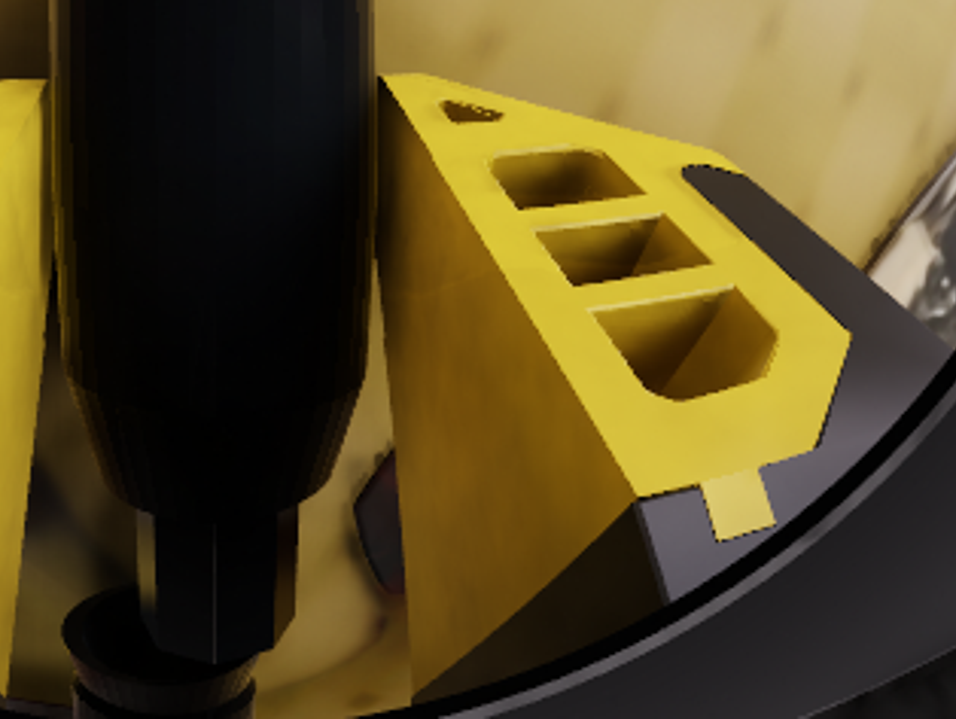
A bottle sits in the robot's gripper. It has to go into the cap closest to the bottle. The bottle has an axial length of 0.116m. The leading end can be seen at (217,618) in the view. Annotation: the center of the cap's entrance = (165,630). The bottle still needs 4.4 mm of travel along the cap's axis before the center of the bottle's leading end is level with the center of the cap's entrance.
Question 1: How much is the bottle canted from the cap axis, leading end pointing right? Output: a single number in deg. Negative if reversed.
1
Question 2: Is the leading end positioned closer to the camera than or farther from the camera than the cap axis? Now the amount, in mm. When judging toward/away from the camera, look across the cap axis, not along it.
closer, 2.8 mm
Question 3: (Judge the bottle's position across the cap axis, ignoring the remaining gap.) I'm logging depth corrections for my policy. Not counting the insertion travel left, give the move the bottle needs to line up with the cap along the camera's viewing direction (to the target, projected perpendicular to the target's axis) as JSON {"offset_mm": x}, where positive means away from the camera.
{"offset_mm": 2.8}
